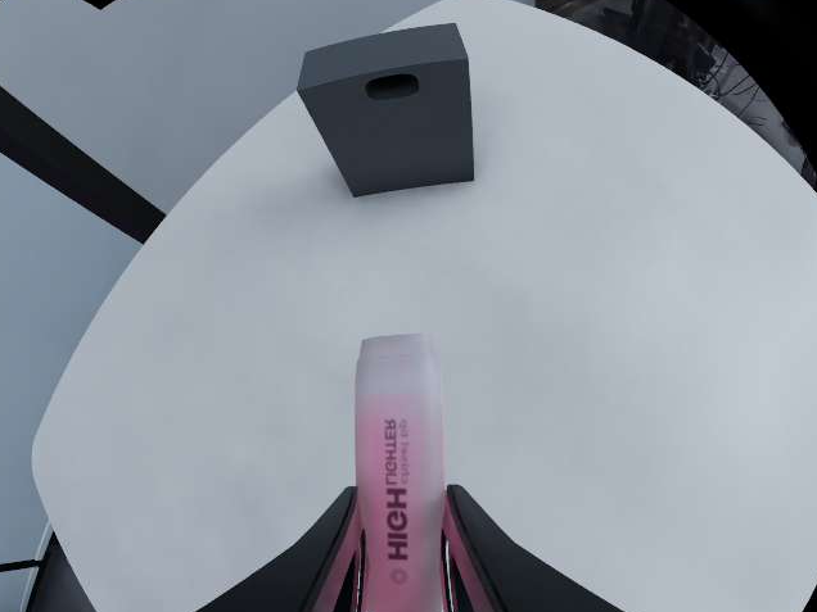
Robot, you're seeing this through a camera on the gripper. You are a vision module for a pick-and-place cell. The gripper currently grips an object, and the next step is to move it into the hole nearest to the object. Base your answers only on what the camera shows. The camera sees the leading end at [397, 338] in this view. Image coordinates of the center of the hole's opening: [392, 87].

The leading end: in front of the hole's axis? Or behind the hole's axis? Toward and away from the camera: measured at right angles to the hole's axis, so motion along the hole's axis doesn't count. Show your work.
Leading end at [397, 338], hole at [392, 87]
Gap along the axis ≈ 133.0 mm
Pushed straight in, it lands at [384, 62]
Its miss has a component of 24.7 px toward the viewer
Scale that way ≈ 1.58 px/mm
Offset = 24.7 / 1.58 = 15.6 mm
So: in front
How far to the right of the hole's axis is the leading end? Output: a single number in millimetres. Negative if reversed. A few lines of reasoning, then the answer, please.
Leading end at [397, 338], hole at [392, 87]
Gap along the axis ≈ 133.0 mm
Pushed straight in, it lands at [384, 62]
Its miss has a component of 6.1 px to the left
Scale that way ≈ 2.1 px/mm
Offset = 6.1 / 2.1 = 2.9 mm
So: -2.9
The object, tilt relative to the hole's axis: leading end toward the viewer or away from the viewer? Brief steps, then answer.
If it were straight, the object would be seen about 75° from end-on
It's seen about 78° from end-on
Its back end leans 78 - 75 = 3° away from the viewer, so its leading end points toward the viewer
So: toward
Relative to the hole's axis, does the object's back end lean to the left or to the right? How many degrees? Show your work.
Leading end at [397, 338]
50 mm back along its center line: [401, 515]
If it were straight, that would be at [406, 517]
The difference has a component of 5.4 px to the left
At about 3.65 px/mm, that's 5.4 / 3.65 = 1.5 mm
Its back end leans asin(1.5 / 50) = 2° that way, so its leading end points to the right
So: left, 2 deg
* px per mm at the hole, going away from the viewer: 1.5
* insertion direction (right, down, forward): [-0.05, -0.97, 0.22]
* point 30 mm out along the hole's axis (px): [394, 124]
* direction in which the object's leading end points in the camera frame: [-0.02, -0.98, 0.17]
